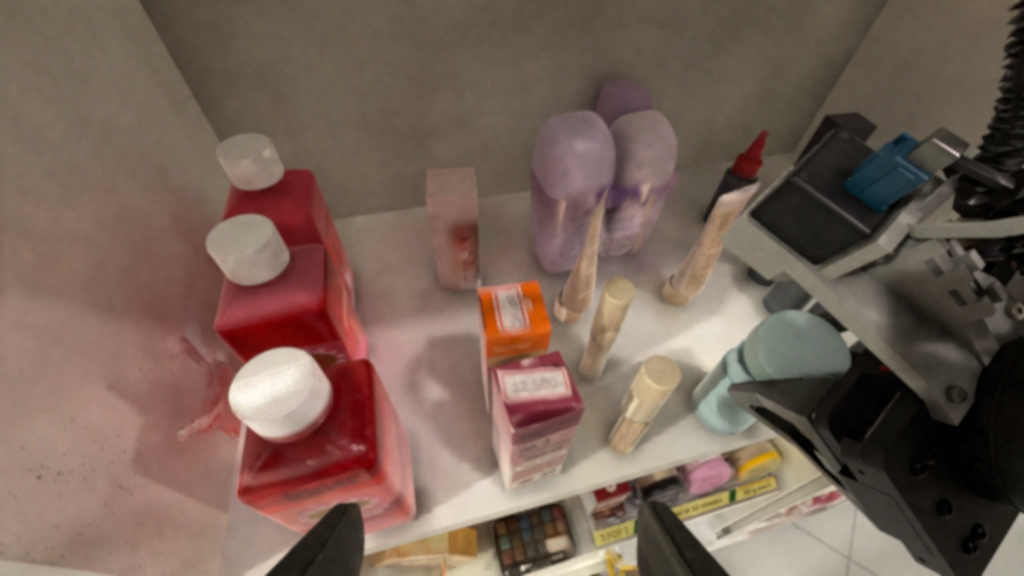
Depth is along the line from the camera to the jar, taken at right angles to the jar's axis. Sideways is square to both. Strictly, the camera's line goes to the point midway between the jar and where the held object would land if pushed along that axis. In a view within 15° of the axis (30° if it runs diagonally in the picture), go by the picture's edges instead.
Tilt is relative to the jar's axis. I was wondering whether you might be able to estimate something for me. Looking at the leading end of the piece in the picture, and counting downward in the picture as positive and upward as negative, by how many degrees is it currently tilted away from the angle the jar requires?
-6°
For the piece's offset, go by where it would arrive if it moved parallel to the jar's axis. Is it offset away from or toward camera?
Toward
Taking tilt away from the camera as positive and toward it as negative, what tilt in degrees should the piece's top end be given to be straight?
+14°
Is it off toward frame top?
No
